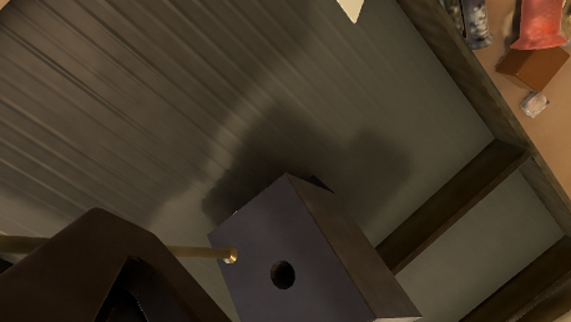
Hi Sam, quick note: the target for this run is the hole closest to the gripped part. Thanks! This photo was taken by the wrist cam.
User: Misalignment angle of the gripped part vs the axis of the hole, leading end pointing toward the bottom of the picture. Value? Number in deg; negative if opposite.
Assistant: -3
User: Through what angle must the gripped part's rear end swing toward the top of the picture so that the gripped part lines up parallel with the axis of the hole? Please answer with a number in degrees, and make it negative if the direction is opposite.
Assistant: 3
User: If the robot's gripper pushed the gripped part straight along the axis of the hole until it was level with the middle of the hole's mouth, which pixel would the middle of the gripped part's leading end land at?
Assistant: (250, 256)
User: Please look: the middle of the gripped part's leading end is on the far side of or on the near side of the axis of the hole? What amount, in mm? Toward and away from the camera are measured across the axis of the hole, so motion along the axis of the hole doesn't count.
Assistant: 10 mm to the far side
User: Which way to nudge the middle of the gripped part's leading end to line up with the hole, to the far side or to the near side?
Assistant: Near side
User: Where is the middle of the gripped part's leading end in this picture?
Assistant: (231, 254)
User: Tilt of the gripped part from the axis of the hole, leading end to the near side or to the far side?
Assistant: Far side
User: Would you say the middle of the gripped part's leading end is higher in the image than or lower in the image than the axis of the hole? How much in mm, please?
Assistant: 3 mm higher
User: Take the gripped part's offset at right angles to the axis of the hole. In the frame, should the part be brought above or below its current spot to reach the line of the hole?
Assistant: Below
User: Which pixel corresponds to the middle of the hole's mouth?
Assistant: (282, 274)
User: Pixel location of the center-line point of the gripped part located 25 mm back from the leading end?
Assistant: (171, 251)
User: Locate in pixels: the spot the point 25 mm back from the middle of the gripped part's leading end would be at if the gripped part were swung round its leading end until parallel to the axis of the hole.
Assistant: (160, 243)
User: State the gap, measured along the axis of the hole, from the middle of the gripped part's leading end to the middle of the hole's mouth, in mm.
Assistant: 9
